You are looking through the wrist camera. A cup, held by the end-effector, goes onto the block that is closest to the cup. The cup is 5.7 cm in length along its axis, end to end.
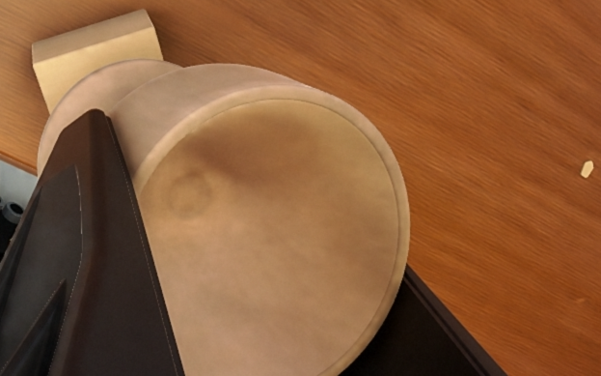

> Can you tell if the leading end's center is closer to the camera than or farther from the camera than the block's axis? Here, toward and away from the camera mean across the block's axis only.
Farther
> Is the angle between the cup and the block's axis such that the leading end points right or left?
Left
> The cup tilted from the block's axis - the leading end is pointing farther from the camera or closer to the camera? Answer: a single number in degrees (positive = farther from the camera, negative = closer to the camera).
10
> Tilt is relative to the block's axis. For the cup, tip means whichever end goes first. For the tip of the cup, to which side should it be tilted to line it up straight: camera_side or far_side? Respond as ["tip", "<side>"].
["tip", "camera_side"]
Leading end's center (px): (135, 158)
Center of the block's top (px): (110, 100)
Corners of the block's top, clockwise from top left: (30, 64), (155, 25), (185, 134), (68, 171)
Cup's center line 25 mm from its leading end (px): (181, 191)
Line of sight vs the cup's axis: 23 degrees
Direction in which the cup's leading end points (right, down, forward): [-0.32, -0.12, 0.94]
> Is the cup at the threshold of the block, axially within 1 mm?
No
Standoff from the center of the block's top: 25.5 mm
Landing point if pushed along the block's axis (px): (120, 107)
